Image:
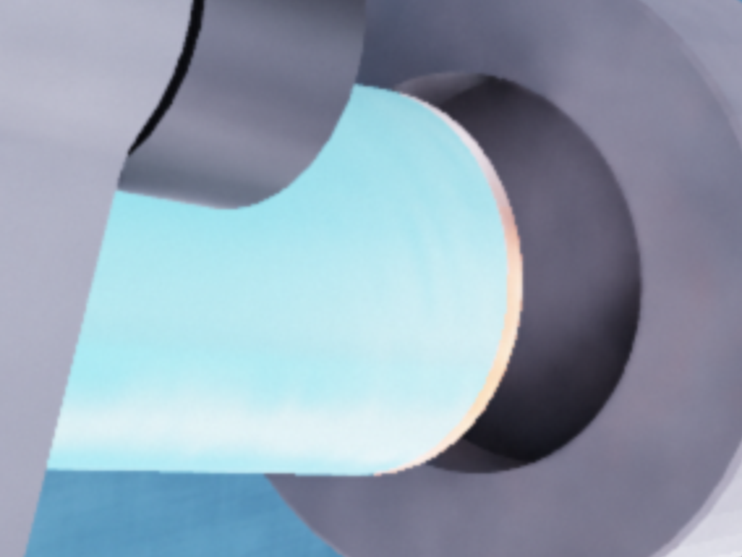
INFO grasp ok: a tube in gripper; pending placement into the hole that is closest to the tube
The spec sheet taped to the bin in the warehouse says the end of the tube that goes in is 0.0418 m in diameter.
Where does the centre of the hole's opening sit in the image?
(457, 270)
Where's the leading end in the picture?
(366, 279)
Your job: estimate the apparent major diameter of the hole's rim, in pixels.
403 px
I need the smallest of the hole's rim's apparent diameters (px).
343 px
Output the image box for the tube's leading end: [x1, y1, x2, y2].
[226, 90, 525, 473]
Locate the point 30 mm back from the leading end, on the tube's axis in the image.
(176, 260)
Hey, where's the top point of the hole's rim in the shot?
(441, 72)
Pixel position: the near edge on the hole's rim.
(640, 262)
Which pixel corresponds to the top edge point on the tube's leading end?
(363, 91)
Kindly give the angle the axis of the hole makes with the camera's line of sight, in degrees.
32°
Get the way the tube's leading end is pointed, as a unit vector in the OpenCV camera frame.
[0.77, 0.17, 0.61]
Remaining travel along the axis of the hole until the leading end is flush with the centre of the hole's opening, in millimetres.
18 mm
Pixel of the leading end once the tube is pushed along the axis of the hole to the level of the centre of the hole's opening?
(456, 275)
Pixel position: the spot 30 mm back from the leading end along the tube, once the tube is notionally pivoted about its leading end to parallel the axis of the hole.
(198, 286)
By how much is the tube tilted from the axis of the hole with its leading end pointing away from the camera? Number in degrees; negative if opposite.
-5
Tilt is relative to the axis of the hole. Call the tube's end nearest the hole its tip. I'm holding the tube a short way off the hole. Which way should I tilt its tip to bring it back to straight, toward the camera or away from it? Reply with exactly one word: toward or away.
away
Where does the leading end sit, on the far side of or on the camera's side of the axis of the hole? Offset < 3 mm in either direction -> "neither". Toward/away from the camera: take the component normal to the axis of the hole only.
neither
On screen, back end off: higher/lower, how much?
Higher, 5°
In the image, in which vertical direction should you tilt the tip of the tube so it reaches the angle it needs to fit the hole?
Up
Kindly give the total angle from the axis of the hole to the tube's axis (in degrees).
7°
